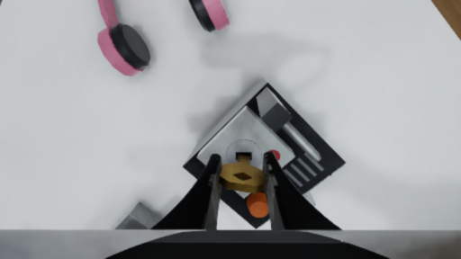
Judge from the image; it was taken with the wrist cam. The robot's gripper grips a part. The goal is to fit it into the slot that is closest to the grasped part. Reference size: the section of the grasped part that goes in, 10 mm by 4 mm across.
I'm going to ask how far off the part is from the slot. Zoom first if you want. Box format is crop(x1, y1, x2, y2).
crop(180, 120, 280, 220)
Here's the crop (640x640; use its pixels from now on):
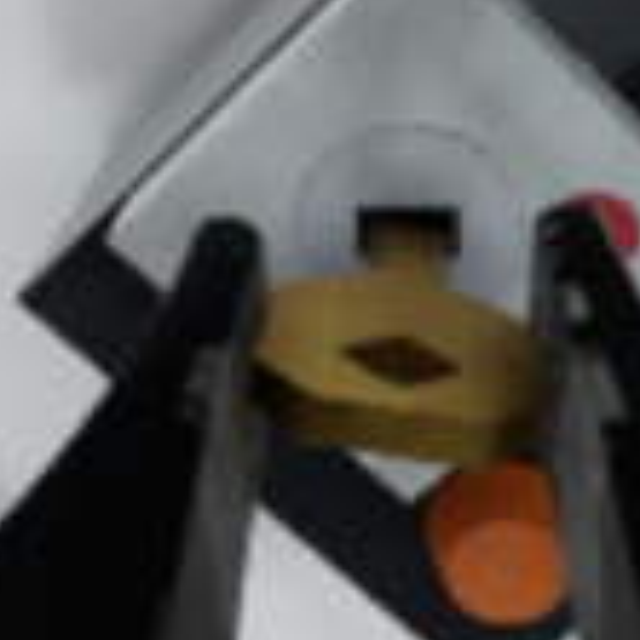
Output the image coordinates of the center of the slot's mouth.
(407, 232)
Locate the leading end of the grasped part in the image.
(407, 233)
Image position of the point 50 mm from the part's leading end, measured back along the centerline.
(394, 412)
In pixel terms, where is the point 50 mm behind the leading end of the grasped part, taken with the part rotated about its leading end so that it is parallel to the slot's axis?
(397, 465)
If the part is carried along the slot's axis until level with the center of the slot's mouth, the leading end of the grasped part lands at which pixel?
(407, 232)
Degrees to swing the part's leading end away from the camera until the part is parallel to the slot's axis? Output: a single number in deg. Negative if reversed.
-6
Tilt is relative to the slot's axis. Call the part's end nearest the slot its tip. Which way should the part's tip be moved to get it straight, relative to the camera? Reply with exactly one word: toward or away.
toward
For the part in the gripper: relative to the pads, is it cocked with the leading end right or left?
Right
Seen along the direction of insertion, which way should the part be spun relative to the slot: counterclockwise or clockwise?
It should be spun counterclockwise.
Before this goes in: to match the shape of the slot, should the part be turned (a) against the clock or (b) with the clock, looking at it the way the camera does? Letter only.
a
